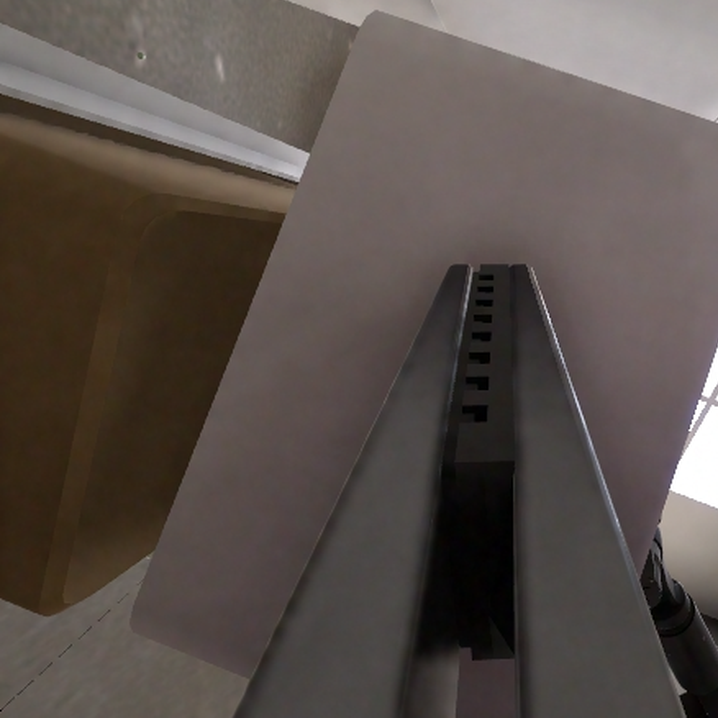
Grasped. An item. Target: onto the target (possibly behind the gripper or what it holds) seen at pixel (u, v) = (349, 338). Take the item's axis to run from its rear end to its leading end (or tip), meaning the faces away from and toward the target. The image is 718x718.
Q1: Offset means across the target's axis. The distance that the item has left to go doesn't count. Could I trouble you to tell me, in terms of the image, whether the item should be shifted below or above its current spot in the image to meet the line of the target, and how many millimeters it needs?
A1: Below, 11.3 mm
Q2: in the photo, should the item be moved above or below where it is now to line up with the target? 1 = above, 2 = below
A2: 2
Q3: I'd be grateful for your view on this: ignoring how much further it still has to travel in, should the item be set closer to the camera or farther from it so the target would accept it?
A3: closer
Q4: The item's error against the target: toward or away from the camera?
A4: Away
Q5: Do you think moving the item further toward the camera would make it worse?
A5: No
